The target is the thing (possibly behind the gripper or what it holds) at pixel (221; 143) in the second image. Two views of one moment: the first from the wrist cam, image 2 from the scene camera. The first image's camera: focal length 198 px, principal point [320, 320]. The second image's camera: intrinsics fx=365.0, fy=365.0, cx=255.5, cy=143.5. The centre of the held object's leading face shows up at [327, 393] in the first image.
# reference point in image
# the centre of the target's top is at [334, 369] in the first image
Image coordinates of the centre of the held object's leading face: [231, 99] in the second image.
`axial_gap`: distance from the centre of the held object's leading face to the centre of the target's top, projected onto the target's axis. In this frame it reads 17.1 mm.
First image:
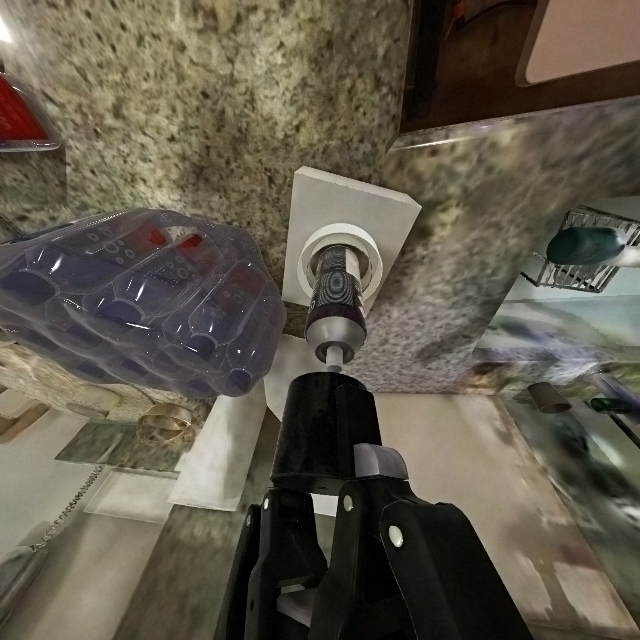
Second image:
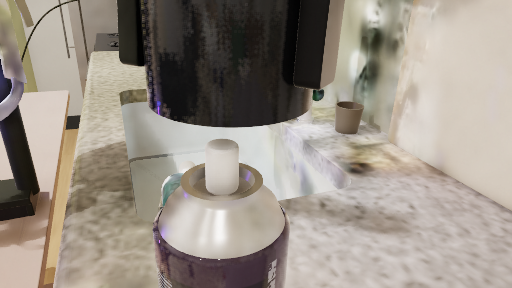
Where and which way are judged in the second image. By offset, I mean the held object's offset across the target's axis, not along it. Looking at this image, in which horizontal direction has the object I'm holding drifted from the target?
To the right.
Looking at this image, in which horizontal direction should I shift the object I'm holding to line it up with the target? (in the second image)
To the left.
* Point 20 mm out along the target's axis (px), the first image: [332, 396]
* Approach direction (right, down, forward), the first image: [0.09, -0.67, 0.73]
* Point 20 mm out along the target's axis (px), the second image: [221, 88]
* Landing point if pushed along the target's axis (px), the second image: [230, 147]
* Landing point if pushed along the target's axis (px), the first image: [329, 371]
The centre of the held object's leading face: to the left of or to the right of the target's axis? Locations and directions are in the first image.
Left
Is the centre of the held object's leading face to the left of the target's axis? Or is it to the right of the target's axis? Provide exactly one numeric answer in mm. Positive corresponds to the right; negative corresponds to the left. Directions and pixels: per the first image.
-3
